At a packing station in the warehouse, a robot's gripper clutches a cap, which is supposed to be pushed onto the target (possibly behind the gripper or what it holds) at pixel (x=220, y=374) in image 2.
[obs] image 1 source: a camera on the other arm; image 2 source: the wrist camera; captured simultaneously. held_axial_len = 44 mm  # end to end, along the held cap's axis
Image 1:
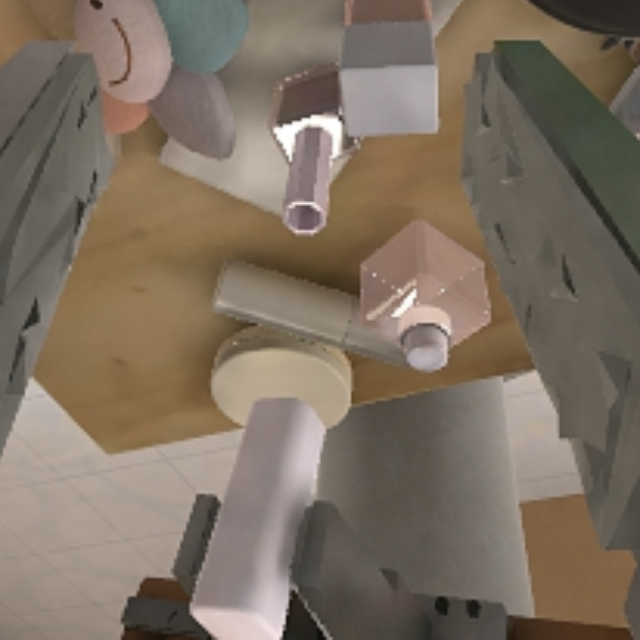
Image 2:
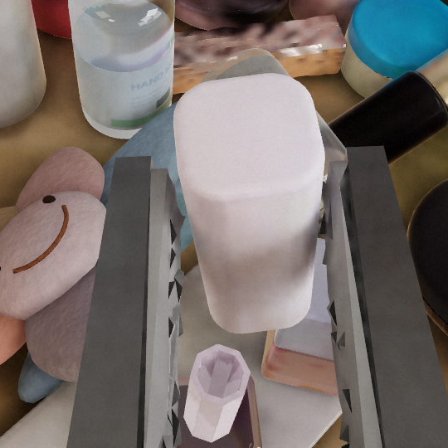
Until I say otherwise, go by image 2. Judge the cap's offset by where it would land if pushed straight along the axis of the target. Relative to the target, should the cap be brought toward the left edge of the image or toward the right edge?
It should be brought toward the left edge.

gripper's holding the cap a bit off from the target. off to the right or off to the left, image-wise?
to the right

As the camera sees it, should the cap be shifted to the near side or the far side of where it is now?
the far side

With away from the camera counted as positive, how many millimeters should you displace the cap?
3.8 mm

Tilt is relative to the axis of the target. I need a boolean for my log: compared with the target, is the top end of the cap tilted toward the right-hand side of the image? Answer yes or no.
no

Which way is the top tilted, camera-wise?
Toward the camera.
